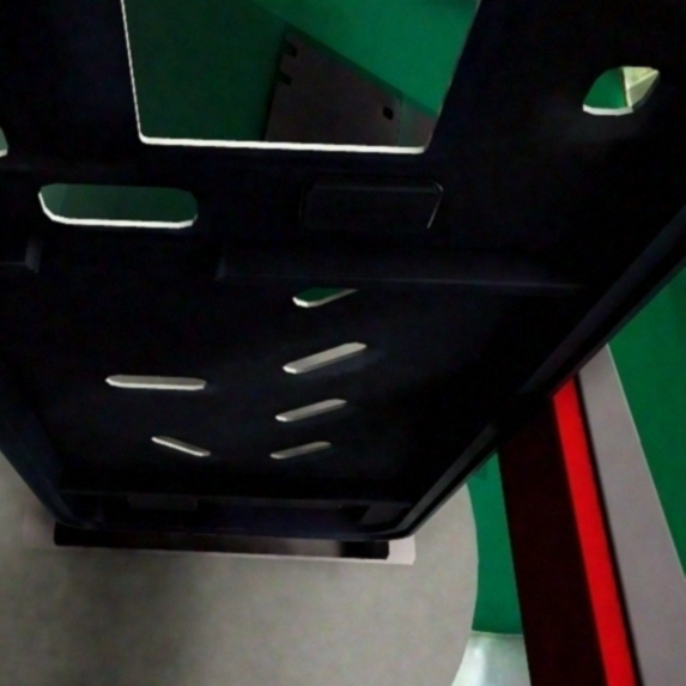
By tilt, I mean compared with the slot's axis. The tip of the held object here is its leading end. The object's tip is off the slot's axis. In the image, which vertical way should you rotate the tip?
Up

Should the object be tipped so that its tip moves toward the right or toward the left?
Its tip should move toward the left.

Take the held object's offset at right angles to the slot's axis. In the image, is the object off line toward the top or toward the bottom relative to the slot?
Toward the top

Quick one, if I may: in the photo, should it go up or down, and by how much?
Down, 2 mm

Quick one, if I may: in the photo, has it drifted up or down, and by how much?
Up, 2 mm
